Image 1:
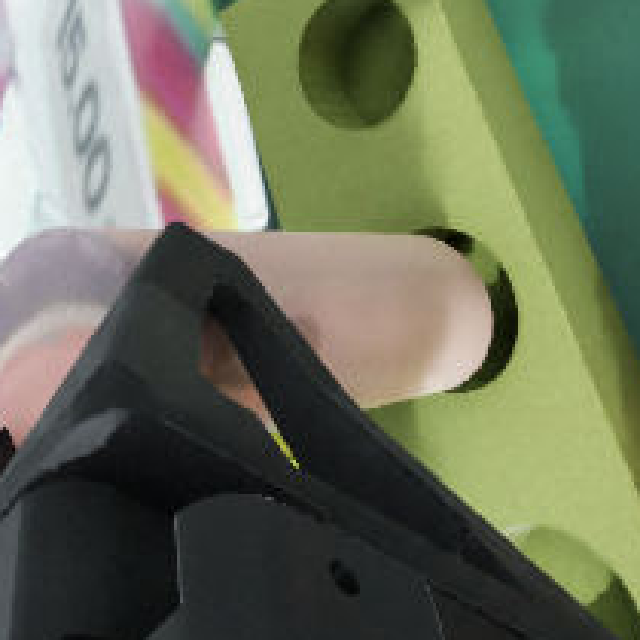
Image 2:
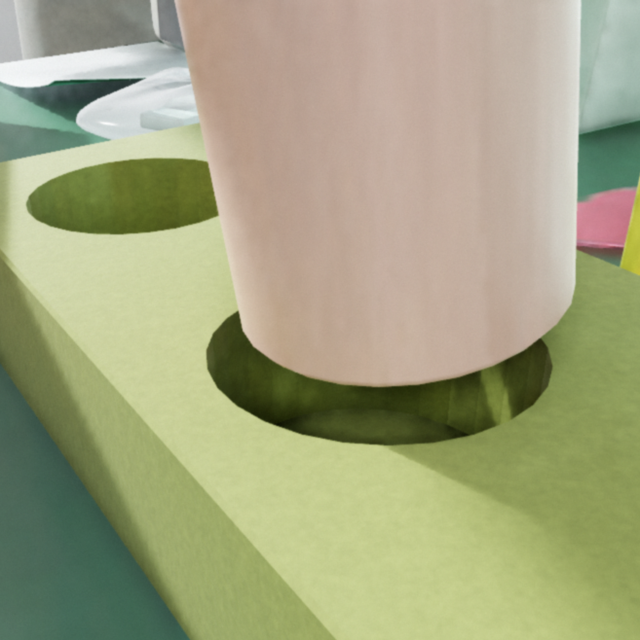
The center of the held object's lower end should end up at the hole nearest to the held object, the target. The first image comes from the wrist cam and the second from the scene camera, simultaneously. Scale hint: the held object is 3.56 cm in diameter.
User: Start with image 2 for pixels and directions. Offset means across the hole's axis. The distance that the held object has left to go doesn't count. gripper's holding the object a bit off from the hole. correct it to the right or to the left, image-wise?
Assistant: to the left
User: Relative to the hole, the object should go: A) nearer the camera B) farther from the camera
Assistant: A
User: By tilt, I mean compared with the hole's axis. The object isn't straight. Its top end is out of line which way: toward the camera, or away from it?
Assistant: toward
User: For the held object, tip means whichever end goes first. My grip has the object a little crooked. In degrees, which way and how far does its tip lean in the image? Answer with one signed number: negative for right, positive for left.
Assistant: -8°
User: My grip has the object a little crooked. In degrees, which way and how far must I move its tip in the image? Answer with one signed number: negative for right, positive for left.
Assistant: 8°
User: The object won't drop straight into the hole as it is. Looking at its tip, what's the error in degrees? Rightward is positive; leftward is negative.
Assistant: +8°
